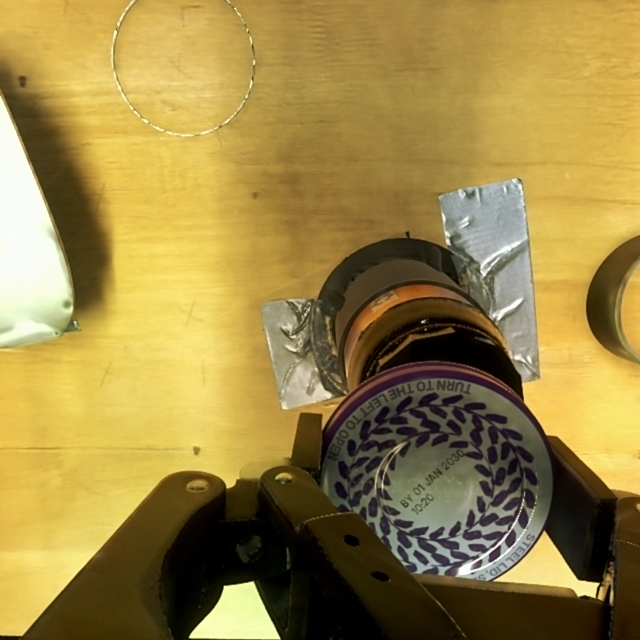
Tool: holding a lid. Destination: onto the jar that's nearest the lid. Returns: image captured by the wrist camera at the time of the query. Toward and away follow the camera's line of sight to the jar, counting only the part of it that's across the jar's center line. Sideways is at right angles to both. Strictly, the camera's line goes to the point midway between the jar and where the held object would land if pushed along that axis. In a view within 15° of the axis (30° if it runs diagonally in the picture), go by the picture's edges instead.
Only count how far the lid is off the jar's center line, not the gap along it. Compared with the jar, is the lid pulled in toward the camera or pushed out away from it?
Pulled in

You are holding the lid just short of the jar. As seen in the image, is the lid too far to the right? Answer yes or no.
No

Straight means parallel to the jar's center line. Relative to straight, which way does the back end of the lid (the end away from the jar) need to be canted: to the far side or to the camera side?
Far side

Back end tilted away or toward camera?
toward

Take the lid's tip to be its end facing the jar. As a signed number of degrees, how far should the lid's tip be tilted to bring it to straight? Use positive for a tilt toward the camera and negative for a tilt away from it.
+3°
